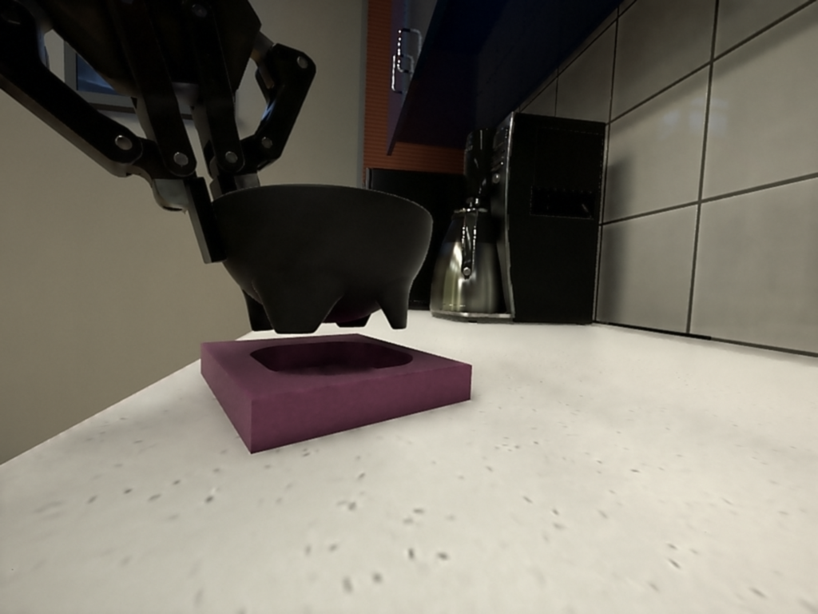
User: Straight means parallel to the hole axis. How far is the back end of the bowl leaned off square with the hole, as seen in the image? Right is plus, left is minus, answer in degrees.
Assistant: -2°
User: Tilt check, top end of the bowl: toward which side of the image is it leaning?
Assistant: Left
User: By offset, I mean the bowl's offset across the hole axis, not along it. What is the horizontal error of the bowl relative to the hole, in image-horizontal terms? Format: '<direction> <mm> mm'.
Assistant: left 3 mm
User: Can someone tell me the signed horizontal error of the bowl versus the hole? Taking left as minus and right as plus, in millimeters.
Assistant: -3 mm
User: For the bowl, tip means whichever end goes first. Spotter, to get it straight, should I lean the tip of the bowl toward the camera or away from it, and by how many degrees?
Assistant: Away from the camera, 6°
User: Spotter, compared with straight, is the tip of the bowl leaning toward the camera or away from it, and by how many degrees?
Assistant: Toward the camera, 6°
